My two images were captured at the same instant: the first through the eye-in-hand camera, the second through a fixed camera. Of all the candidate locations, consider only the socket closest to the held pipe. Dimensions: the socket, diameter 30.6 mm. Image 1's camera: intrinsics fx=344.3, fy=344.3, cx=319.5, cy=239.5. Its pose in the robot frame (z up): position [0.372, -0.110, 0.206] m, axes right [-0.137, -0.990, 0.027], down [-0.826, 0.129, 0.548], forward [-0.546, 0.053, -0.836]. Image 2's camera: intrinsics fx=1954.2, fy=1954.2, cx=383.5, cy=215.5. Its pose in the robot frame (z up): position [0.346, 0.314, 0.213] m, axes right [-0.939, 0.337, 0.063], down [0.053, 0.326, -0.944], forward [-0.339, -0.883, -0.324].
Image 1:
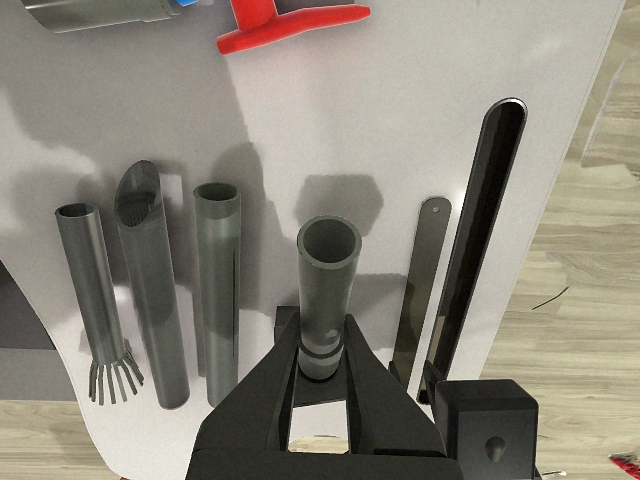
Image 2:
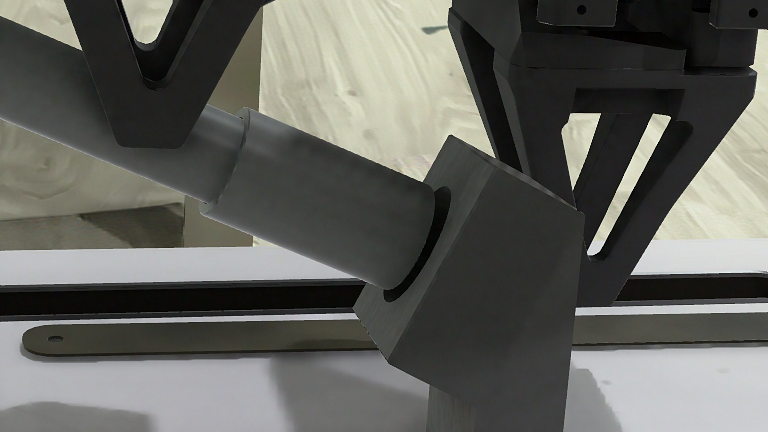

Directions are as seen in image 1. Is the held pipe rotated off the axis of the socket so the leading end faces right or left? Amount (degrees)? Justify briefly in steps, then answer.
Leading end at [318, 358]
50 mm back along its center line: [321, 332]
If it were straight, that would be at [329, 339]
The difference has a component of 8.7 px left
At about 1.87 px/mm, that's 8.7 / 1.87 = 4.7 mm
Its back end leans asin(4.7 / 50) = 5° that way, so its leading end points right
Answer: right, 5°
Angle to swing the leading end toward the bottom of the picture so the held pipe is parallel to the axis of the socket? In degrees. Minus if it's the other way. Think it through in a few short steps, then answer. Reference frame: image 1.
Leading end at [318, 358]
50 mm back along its center line: [321, 332]
If it were straight, that would be at [329, 339]
The difference has a component of 6.2 px toward the top of the picture
At about 1.9 px/mm, that's 6.2 / 1.9 = 3.3 mm
Its back end leans asin(3.3 / 50) = 4° that way, so its leading end points toward the bottom of the picture
Answer: -4
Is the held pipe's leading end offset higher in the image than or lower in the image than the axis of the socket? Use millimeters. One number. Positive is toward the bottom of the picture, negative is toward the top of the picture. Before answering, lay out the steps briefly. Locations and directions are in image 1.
Leading end at [318, 358], socket at [317, 358]
Gap along the axis ≈ 2.6 mm
Pushed straight in, it lands at [318, 358]
Its miss has a component of 0.5 px toward the bottom of the picture
Scale that way ≈ 1.57 px/mm
Offset = 0.5 / 1.57 = 0.3 mm
Answer: 0.3
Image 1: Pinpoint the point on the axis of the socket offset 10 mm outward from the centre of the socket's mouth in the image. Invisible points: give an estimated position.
[319, 355]
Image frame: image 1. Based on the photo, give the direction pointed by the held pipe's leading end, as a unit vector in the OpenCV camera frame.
[-0.03, 0.55, 0.83]
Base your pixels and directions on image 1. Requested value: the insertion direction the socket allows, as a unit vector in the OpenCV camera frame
[-0.12, 0.50, 0.86]
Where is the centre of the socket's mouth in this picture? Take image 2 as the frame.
[416, 244]
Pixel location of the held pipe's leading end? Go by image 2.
[407, 237]
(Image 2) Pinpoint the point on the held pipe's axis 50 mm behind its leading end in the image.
[215, 157]
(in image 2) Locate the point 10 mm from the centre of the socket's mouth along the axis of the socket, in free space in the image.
[380, 224]
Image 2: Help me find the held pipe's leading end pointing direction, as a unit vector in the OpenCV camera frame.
[0.88, 0.37, 0.31]
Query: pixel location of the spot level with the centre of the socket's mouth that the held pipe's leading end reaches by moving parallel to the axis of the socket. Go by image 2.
[417, 242]
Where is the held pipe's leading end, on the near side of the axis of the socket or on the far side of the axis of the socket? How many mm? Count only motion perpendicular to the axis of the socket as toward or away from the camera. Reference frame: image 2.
far side, 0.2 mm
